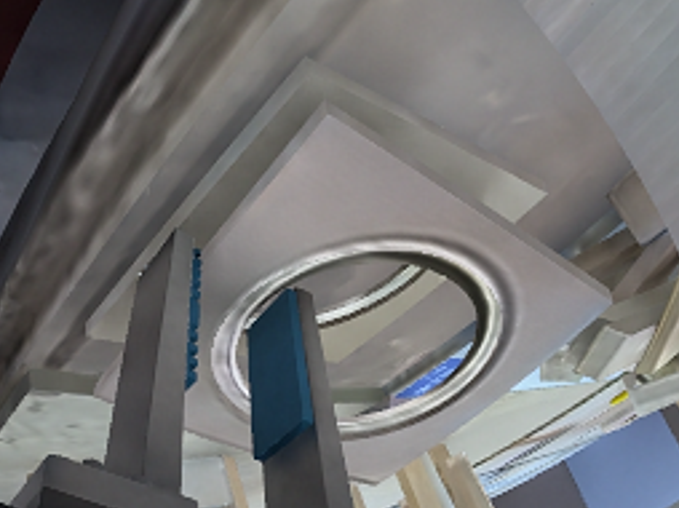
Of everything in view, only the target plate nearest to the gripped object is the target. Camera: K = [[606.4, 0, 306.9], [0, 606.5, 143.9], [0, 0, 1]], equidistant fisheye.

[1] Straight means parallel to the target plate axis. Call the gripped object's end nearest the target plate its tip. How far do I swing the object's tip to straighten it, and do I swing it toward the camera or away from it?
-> 19°, toward the camera
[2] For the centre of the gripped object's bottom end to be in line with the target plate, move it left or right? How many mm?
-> right, 0.9 mm
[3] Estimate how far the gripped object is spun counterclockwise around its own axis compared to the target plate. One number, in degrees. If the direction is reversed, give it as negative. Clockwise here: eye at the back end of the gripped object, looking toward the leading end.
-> 0
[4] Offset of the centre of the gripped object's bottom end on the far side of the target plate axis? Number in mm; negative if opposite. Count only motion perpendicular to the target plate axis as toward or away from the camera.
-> +0.2
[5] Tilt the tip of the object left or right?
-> Left
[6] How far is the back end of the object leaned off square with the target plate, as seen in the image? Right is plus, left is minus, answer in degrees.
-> -7°
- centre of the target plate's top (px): (329, 268)
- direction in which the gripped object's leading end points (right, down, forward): [-0.10, -0.50, 0.86]
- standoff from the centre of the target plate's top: 31.5 mm
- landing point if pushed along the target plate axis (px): (327, 269)
